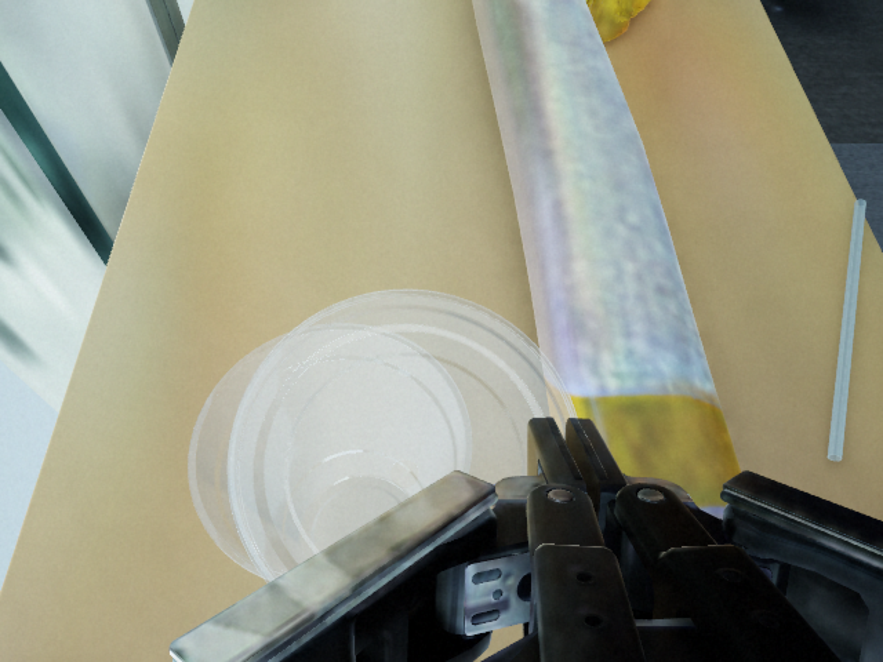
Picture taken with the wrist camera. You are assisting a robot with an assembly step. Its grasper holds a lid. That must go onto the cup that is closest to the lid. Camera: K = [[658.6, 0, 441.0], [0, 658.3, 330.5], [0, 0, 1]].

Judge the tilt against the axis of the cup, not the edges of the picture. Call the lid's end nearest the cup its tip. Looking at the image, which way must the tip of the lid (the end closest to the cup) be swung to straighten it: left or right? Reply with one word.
left
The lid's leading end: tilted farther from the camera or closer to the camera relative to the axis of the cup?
farther
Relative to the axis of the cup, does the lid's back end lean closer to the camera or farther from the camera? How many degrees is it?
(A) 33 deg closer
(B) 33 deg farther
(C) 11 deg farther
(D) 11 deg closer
A
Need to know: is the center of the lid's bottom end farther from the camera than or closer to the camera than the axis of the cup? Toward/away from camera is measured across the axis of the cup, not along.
closer
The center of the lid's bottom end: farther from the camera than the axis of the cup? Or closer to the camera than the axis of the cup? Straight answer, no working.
closer
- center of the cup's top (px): (331, 440)
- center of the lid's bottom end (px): (406, 466)
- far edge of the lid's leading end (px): (351, 297)
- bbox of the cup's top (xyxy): [187, 322, 472, 588]
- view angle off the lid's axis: 13 deg
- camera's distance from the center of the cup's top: 21.8 cm
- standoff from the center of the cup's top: 29.4 mm
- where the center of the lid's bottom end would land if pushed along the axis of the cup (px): (409, 501)
